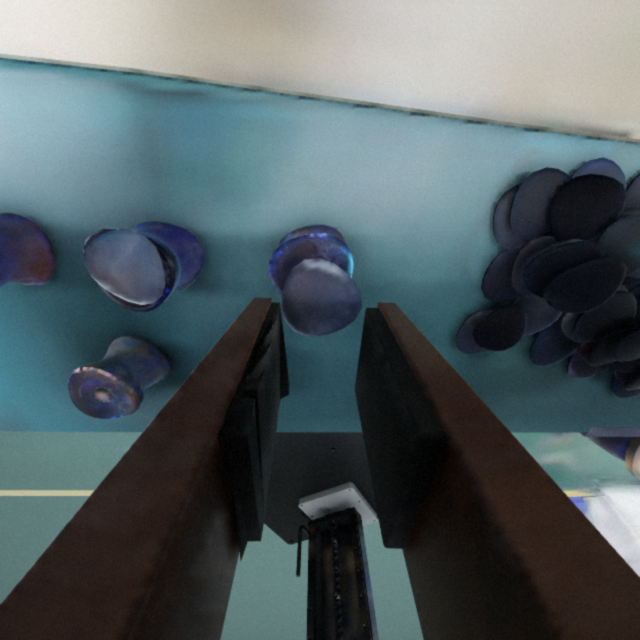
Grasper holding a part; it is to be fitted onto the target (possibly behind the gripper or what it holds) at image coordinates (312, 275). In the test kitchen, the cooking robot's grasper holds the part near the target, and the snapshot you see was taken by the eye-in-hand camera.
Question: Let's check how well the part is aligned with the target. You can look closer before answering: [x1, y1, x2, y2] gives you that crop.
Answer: [260, 190, 450, 380]
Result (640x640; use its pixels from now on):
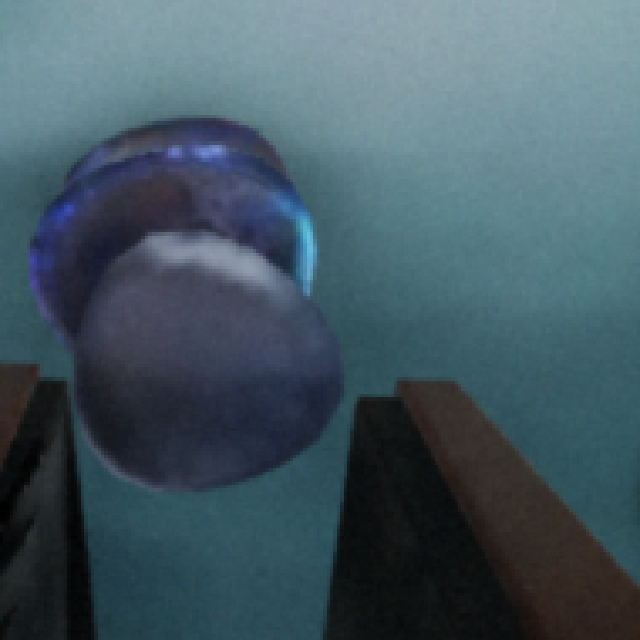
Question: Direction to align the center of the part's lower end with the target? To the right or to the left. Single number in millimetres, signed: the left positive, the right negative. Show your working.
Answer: Leading end at [202, 369], target at [176, 289]
Gap along the axis ≈ 8.2 mm
Pushed straight on, it lands at [200, 333]
Its miss has a component of 23.9 px to the right
Scale that way ≈ 12.17 px/mm
Offset = 23.9 / 12.17 = 2.0 mm
Final answer: 2.0
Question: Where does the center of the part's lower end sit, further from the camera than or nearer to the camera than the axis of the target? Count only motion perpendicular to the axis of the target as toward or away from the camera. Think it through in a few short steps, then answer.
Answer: Leading end at [202, 369], target at [176, 289]
Gap along the axis ≈ 8.2 mm
Pushed straight on, it lands at [200, 333]
Its miss has a component of 44.0 px further from the camera
Scale that way ≈ 11.73 px/mm
Offset = 44.0 / 11.73 = 3.8 mm
Final answer: Further
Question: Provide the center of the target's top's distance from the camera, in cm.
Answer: 7.1 cm
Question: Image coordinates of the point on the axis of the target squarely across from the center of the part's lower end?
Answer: [175, 321]
